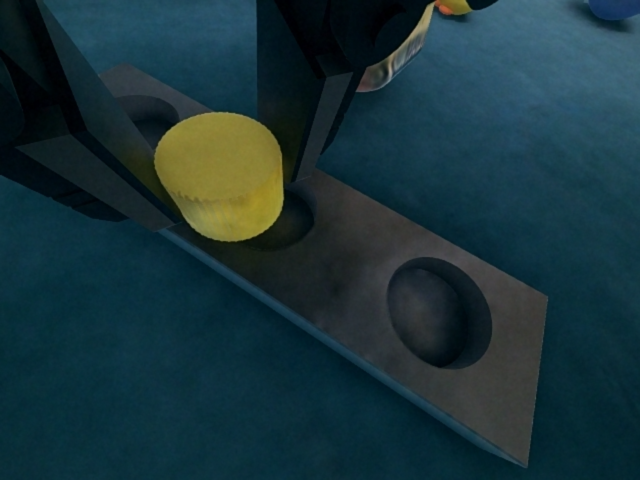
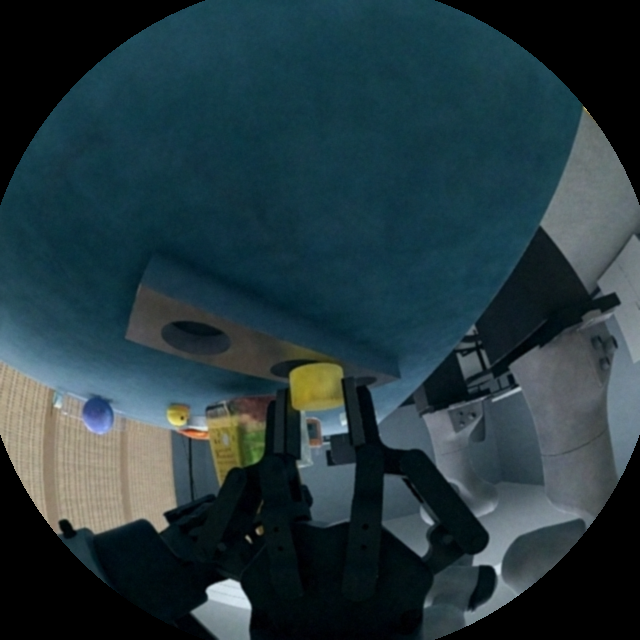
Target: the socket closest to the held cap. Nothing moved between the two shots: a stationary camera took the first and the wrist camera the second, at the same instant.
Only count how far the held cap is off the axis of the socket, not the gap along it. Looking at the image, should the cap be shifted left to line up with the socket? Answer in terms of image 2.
Yes

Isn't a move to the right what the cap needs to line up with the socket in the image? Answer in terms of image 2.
No

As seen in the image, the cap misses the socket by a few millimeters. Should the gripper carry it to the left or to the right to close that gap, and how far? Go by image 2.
To the left, 10 mm

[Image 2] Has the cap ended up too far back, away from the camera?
Yes
